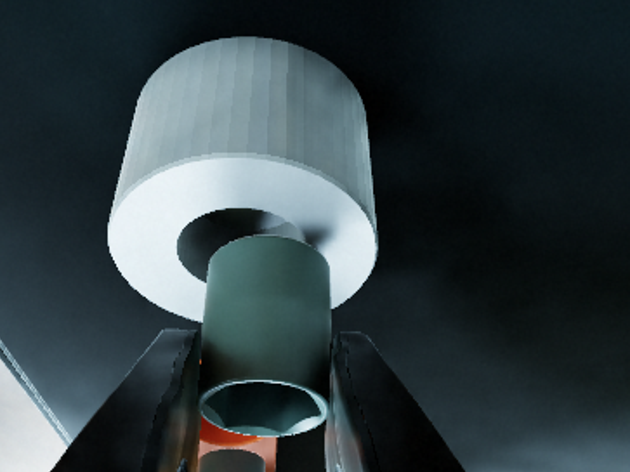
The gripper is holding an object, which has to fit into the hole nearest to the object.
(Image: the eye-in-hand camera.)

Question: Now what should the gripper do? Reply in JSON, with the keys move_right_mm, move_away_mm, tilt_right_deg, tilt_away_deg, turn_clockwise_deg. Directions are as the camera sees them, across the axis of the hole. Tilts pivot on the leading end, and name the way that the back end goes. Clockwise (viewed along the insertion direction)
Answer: {"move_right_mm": -3.8, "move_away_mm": 2.4, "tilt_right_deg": 0, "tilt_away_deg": -5, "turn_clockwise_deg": 0}
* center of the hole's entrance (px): (242, 252)
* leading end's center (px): (269, 267)
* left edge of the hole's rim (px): (176, 248)
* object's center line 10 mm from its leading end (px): (266, 337)
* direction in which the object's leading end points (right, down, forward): [0.04, -0.71, 0.71]
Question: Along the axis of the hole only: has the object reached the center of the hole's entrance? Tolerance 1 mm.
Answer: no
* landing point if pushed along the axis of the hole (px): (270, 242)
